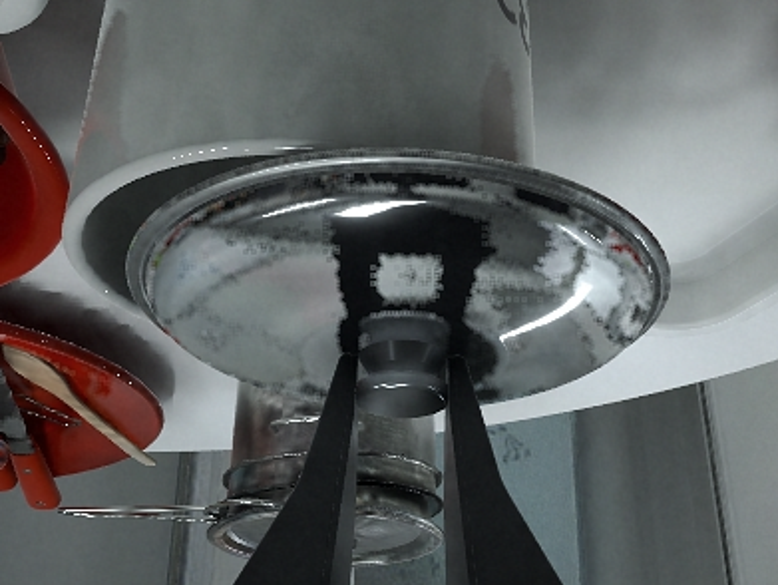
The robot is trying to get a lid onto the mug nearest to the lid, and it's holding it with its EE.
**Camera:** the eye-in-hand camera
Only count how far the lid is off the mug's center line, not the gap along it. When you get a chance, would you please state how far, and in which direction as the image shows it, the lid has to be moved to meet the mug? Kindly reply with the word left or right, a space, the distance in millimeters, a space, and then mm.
left 16.3 mm
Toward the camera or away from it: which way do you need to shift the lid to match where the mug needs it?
Toward
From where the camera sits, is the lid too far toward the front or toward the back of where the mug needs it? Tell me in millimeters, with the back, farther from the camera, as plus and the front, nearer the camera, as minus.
+3.7 mm
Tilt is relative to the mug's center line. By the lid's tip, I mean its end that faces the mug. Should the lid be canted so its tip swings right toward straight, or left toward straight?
Left
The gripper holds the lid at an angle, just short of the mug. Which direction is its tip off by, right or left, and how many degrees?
Right, 2 degrees
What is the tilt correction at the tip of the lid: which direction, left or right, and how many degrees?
Left, 2°
